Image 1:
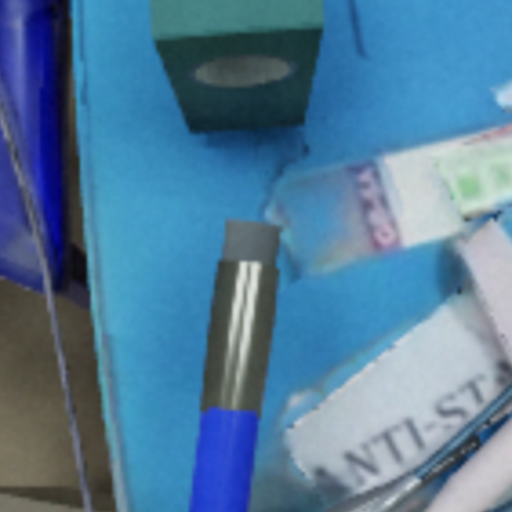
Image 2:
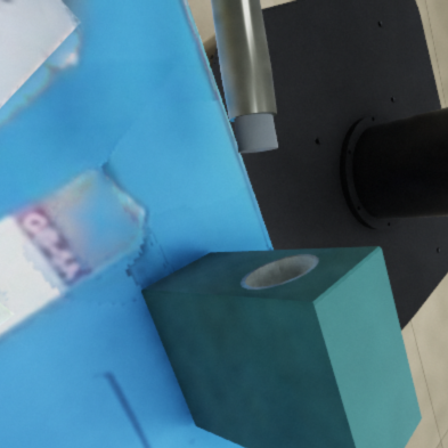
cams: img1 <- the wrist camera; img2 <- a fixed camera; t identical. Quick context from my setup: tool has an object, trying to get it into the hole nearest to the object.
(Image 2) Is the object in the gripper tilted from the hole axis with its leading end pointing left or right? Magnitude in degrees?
Left, 8°
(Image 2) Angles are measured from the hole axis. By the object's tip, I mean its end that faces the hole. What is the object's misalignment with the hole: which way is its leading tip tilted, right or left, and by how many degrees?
Left, 8 degrees
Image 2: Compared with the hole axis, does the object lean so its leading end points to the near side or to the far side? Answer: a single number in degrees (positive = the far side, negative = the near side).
-8
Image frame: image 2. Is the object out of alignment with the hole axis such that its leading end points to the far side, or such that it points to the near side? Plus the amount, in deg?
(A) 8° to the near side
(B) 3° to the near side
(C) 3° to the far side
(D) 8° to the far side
A
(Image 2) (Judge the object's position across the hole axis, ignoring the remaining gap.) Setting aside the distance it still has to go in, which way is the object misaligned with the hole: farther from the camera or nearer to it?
Nearer
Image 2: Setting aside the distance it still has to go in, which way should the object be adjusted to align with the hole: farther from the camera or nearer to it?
Farther
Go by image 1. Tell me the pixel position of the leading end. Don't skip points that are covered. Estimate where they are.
[254, 223]
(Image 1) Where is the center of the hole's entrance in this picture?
[242, 72]
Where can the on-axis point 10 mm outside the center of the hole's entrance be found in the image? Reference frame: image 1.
[246, 132]
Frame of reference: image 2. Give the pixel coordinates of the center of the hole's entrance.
[279, 270]
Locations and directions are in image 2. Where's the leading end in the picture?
[258, 150]
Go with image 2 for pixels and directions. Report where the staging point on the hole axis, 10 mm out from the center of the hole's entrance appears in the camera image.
[265, 225]
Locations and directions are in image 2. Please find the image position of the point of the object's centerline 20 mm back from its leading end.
[241, 38]
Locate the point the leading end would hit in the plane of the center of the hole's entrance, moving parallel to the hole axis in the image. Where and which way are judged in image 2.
[294, 271]
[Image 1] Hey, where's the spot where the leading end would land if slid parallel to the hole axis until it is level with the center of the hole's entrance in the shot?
[242, 63]
